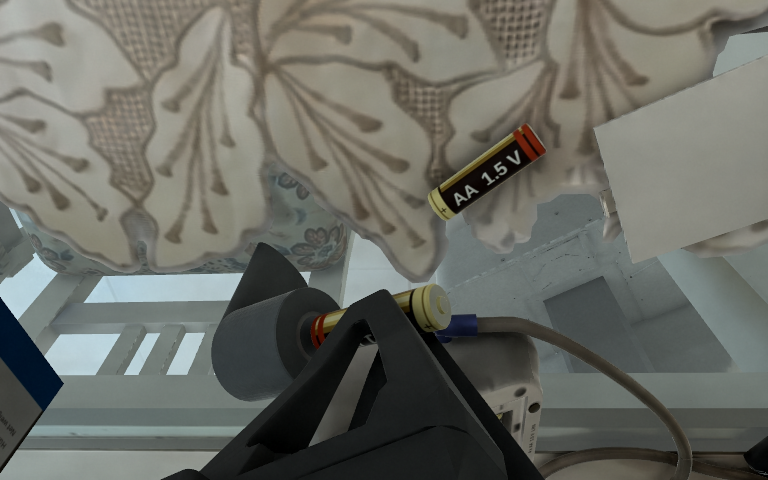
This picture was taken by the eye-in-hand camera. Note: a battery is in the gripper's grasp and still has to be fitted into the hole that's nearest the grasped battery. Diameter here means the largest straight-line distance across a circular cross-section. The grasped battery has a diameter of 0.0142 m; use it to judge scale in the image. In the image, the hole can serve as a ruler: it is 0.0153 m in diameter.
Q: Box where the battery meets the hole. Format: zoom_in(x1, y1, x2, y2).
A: zoom_in(280, 250, 450, 420)
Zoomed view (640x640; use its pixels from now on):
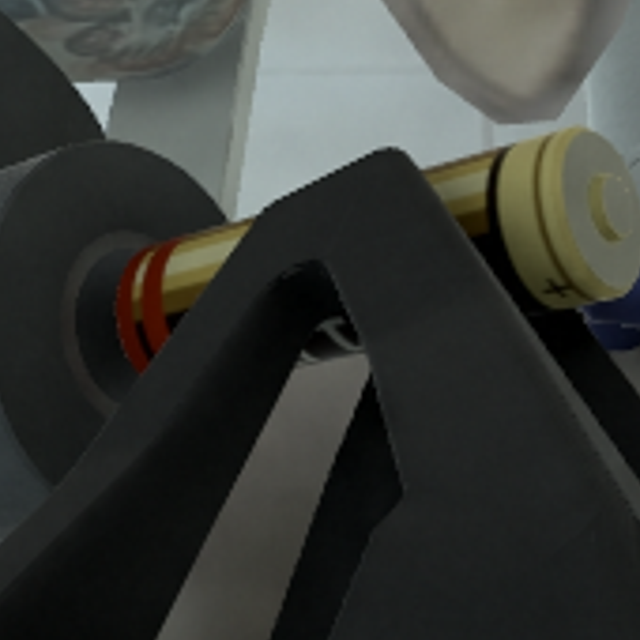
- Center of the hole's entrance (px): [136, 328]
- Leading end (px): [162, 319]
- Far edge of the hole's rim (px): [191, 314]
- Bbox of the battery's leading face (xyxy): [109, 245, 212, 395]
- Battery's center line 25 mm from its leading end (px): [371, 267]
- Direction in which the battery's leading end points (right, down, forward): [-0.80, 0.29, 0.52]
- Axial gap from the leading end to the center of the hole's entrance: 1.5 mm
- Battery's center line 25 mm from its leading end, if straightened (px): [362, 269]
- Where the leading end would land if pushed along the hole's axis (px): [151, 322]
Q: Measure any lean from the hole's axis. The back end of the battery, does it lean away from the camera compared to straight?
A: Yes
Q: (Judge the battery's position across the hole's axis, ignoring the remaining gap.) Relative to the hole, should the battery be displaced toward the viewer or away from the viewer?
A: Toward the viewer
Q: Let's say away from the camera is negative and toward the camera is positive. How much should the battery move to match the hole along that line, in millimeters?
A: +2.1 mm
